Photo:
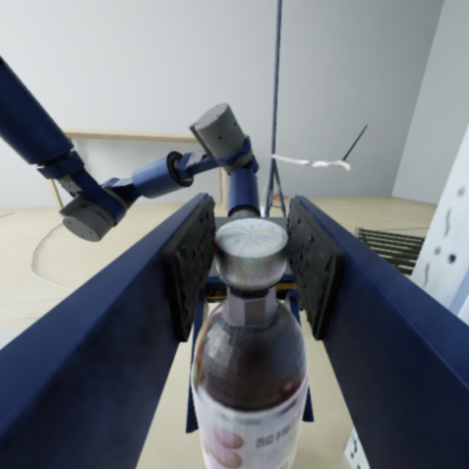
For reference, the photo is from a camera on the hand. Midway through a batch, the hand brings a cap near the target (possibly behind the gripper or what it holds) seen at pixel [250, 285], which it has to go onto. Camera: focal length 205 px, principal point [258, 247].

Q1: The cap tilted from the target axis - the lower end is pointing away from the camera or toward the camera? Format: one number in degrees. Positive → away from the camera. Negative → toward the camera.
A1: 12
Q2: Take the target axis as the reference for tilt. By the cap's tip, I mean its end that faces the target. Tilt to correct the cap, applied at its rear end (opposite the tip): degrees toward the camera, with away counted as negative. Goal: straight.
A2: -12°
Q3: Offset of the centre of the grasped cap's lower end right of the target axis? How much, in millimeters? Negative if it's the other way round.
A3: 0.2
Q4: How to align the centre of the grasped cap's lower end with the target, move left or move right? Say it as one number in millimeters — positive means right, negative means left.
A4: -0.2
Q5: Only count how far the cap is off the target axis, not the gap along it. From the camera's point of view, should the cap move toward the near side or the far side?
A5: Toward the far side.
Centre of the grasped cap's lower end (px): [251, 266]
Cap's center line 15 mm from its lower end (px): [251, 240]
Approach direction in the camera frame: [-0.02, 0.92, 0.39]
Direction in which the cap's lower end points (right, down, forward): [-0.02, 0.81, 0.58]
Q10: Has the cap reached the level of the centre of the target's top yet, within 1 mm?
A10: No
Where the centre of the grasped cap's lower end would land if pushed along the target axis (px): [251, 292]
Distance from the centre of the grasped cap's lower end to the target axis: 5.9 mm
